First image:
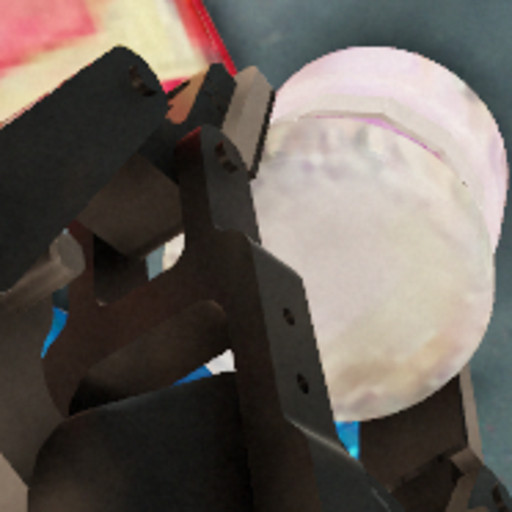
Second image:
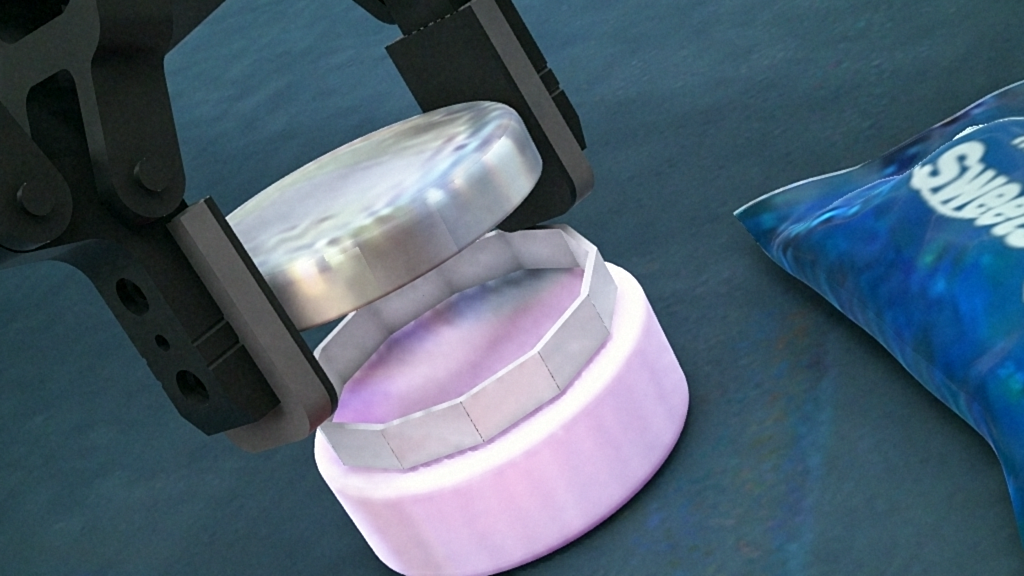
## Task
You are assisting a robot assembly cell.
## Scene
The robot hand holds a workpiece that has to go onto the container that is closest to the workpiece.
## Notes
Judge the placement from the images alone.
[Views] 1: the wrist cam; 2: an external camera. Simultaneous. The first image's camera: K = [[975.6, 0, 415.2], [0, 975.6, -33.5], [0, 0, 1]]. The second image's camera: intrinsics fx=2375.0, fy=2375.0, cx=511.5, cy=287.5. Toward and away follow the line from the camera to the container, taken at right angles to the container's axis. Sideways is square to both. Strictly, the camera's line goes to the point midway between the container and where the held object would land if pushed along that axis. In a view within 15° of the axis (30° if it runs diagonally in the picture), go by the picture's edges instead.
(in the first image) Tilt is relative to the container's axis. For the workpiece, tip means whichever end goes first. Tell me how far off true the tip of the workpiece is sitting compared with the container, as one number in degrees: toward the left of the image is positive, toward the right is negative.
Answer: 9°
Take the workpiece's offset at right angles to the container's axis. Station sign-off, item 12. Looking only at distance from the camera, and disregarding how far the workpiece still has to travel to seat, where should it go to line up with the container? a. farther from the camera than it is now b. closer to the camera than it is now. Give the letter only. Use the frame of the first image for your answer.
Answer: a
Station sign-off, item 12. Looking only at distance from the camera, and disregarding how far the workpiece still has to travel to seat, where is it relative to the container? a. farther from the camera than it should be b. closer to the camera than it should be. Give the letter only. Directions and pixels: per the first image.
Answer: b
